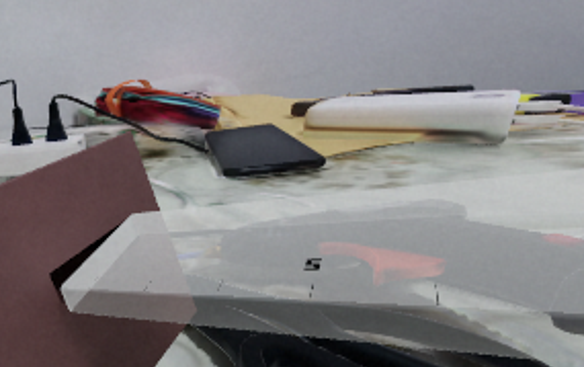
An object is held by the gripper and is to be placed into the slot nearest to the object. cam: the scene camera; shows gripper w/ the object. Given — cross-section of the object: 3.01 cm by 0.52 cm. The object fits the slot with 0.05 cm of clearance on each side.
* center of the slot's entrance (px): (100, 254)
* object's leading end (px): (102, 257)
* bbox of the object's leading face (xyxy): [57, 213, 137, 313]
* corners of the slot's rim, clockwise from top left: (48, 273), (131, 215), (140, 239), (61, 304)
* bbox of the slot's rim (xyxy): [48, 215, 140, 304]
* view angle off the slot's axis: 52 deg
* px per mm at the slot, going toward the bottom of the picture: 4.9
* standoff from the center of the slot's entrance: 0.2 cm
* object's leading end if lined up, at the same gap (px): (107, 253)
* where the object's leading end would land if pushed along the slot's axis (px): (96, 258)

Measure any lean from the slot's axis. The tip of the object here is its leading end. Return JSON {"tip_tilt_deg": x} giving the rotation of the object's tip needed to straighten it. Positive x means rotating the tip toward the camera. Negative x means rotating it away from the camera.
{"tip_tilt_deg": -4}

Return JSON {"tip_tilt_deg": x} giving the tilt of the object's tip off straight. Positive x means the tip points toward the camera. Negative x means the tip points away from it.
{"tip_tilt_deg": 4}

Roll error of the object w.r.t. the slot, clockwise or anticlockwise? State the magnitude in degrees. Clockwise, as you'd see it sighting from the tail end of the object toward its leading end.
anticlockwise, 7 deg

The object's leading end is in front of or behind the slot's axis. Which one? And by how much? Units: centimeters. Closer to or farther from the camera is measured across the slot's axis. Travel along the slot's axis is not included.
in front, 0.2 cm

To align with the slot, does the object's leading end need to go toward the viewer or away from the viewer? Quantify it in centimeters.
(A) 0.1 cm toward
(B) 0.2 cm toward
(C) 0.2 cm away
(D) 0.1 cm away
C

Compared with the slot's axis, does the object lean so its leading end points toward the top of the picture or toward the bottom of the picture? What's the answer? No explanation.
up

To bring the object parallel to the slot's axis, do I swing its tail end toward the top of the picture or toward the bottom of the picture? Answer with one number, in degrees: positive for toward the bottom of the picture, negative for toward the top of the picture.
-8
